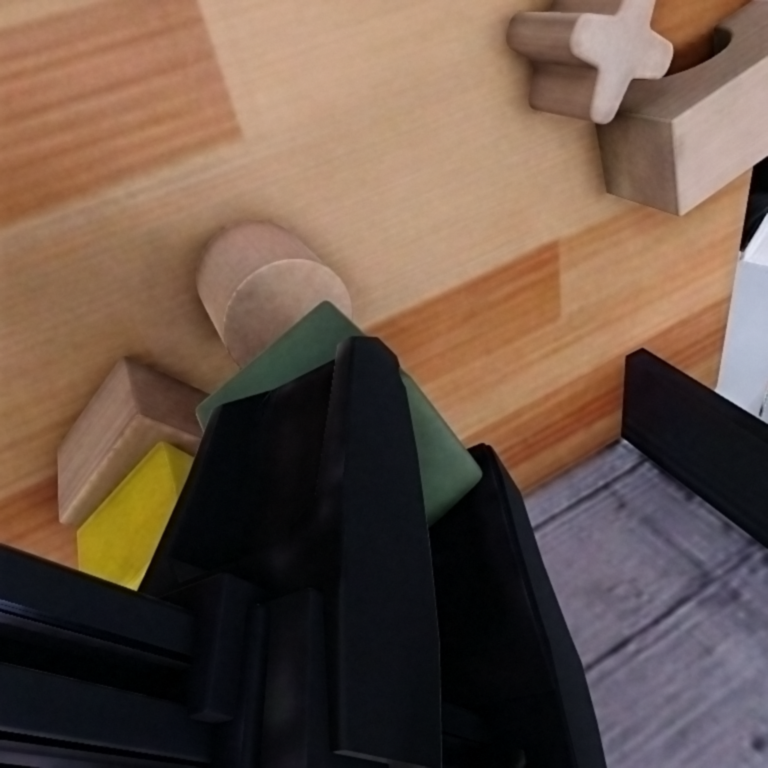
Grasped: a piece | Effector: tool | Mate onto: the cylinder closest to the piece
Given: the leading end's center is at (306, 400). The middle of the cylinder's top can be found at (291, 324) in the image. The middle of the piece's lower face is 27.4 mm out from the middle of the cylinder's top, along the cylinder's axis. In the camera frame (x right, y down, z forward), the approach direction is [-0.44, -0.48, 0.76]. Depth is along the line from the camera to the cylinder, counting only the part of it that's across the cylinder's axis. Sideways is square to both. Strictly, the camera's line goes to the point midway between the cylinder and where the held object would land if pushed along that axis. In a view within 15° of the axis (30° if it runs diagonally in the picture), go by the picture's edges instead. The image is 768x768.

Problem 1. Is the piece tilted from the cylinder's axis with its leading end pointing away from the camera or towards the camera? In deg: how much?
1° away

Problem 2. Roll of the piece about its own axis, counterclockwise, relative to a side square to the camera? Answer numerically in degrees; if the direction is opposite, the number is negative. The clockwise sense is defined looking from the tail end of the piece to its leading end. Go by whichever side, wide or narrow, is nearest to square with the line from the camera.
+8

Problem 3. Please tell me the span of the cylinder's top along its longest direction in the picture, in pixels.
136

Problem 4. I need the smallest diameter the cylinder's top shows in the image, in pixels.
118

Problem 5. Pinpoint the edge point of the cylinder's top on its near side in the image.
(254, 272)

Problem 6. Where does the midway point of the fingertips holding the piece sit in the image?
(367, 431)

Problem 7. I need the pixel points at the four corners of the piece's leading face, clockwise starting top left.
(190, 409), (328, 294), (404, 393), (288, 491)

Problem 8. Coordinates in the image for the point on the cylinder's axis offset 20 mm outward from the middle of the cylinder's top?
(326, 367)

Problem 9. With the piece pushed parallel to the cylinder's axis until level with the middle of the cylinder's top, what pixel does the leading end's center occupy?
(261, 334)
